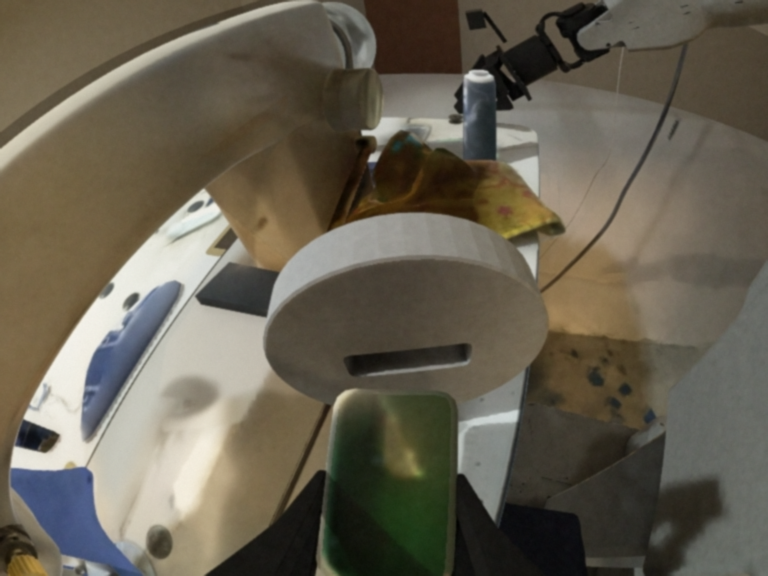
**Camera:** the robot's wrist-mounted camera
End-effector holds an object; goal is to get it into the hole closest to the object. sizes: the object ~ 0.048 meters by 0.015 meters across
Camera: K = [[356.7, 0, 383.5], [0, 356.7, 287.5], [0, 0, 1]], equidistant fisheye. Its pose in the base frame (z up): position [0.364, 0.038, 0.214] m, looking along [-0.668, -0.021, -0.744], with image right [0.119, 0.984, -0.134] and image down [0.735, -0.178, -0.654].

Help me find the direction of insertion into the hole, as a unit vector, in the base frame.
[-1.00, 0.08, 0.00]
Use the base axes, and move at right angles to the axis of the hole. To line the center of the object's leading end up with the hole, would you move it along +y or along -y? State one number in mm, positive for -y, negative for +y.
-5.7
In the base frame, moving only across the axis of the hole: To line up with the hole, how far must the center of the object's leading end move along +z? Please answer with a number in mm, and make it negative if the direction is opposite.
4.0
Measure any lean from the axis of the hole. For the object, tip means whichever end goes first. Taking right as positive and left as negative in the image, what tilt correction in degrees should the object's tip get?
-7°
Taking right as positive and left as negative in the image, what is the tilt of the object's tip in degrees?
7°
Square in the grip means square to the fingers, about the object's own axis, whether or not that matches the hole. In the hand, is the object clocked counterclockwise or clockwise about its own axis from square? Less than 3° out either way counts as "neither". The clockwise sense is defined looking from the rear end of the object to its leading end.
Counterclockwise
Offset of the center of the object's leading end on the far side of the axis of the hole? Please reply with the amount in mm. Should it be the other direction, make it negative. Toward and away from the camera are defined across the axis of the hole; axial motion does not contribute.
4.3
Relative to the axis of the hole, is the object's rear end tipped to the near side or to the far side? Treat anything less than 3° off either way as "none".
Far side
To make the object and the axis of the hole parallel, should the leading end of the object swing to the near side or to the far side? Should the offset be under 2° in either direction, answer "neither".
Far side
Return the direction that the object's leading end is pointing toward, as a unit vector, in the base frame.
[-0.97, 0.21, 0.11]
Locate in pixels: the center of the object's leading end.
[397, 393]
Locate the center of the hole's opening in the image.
[408, 361]
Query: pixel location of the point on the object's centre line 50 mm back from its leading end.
[388, 519]
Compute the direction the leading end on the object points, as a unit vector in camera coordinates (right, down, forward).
[0.07, -0.83, 0.56]
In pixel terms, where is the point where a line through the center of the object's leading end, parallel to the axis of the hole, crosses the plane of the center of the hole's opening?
[395, 367]
